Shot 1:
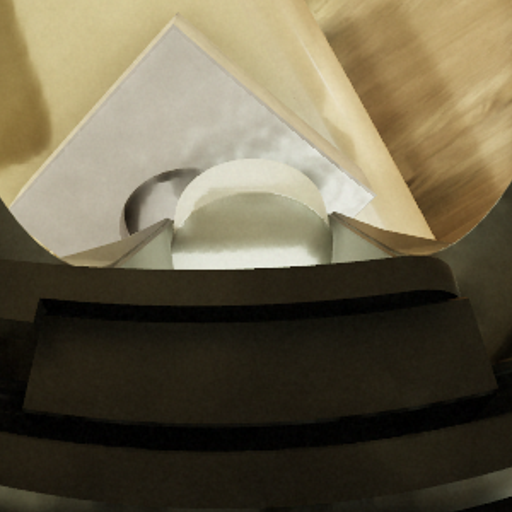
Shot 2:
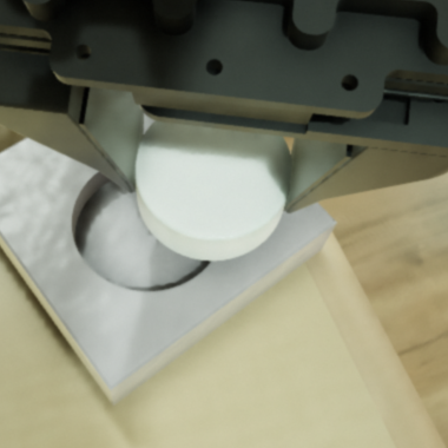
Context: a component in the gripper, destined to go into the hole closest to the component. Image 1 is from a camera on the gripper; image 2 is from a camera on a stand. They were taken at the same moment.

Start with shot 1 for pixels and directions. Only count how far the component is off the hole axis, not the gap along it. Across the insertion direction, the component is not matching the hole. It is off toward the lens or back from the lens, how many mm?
Toward the lens, 8.9 mm.
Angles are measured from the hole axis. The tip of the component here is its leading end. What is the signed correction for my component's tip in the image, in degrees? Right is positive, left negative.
-1.8°
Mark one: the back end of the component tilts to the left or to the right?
left
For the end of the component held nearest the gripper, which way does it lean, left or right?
left
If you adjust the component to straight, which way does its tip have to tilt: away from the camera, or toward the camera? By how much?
Away from the camera, 5.3 degrees
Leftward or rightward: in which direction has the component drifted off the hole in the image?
Rightward
